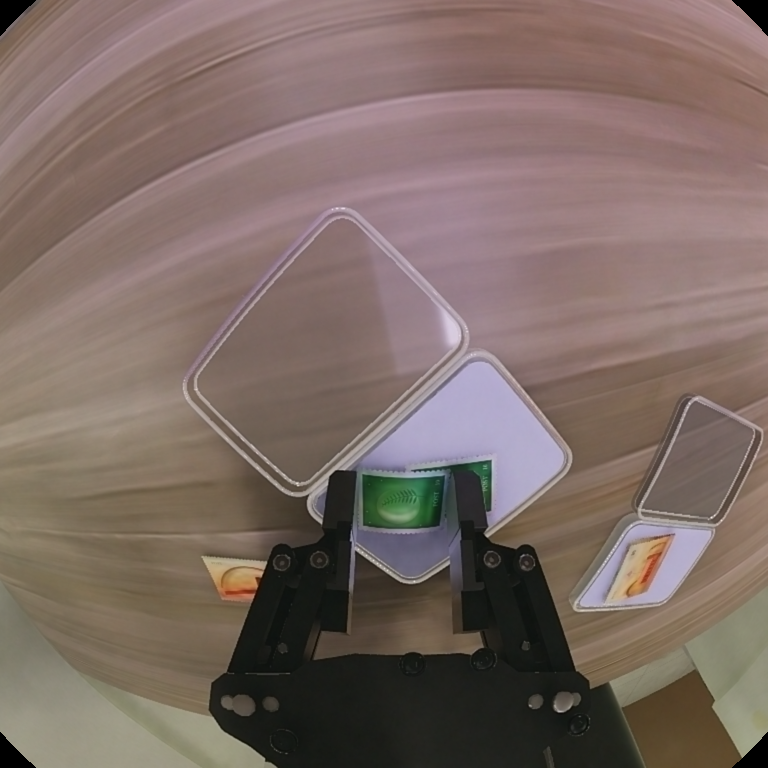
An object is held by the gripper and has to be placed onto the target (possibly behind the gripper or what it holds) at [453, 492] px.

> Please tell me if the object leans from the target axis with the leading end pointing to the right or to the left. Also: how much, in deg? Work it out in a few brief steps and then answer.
Leading end at [402, 500]
10 mm back along its center line: [403, 518]
If it were straight, that would be at [403, 518]
The difference has a component of 0.1 px to the right
At about 3.24 px/mm, that's 0.1 / 3.24 = 0.0 mm
Its rear end leans asin(0.0 / 10) = 0° that way
So: 0 deg

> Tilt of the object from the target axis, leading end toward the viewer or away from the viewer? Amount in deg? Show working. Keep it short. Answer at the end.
If it were straight, the object would be seen about 34° from end-on
It's seen about 34° from end-on
Its rear end leans 34 - 34 = 0°
So: 0 deg

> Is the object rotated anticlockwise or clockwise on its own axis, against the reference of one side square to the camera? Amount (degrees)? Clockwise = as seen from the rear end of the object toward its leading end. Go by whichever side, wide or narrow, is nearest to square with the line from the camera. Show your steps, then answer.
Across its leading end, its midline runs from [357, 499] to [447, 500]
Square to the camera, that would run from [357, 502] to [447, 497]
So it's rolled about 4° clockwise
So: clockwise, 4 deg

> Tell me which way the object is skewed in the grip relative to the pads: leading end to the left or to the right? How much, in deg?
Unclear from this view: probably between 7 deg left and 26 deg right. I'd look again from closer, or from another side.

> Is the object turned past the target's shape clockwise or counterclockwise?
clockwise

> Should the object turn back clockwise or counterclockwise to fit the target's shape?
counterclockwise

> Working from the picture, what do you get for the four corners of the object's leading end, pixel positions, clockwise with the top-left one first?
[356, 467], [450, 468], [443, 529], [358, 528]

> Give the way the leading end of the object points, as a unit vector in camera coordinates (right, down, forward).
[0.02, -0.26, 0.97]

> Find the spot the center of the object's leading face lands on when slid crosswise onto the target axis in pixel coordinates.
[453, 492]
